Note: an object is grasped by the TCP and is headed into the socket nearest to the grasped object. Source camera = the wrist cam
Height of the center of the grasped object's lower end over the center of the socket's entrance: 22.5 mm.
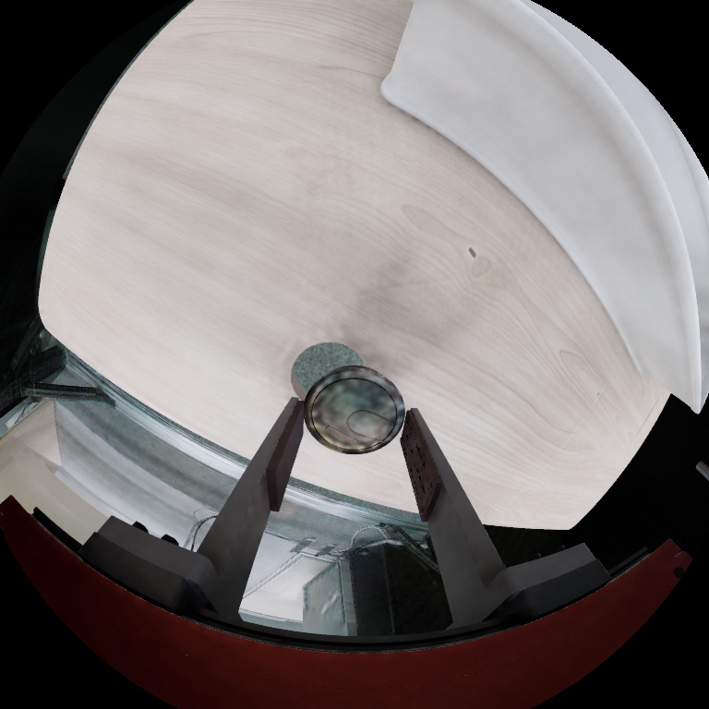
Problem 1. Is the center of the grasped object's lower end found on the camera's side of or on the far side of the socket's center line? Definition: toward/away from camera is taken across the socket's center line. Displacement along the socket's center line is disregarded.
far side

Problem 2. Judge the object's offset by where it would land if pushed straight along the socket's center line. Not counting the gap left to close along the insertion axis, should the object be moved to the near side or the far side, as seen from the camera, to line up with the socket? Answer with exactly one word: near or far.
near

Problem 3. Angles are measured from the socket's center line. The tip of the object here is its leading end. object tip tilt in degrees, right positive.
7

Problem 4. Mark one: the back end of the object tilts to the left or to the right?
left

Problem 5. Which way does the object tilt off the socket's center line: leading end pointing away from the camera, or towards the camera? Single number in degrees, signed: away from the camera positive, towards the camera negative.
1

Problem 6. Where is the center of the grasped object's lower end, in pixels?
[353, 402]

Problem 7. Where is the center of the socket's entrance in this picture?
[329, 378]

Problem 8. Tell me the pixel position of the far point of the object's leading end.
[357, 434]

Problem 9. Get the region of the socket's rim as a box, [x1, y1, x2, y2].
[291, 342, 366, 411]

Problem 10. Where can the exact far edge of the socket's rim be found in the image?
[333, 411]

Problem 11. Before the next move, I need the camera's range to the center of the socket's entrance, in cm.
16.0 cm

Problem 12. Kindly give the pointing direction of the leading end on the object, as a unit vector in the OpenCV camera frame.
[0.01, -0.34, 0.94]

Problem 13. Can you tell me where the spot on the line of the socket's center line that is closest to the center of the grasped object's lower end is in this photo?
[329, 397]

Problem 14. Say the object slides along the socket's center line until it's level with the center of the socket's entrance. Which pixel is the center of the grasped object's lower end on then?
[349, 383]
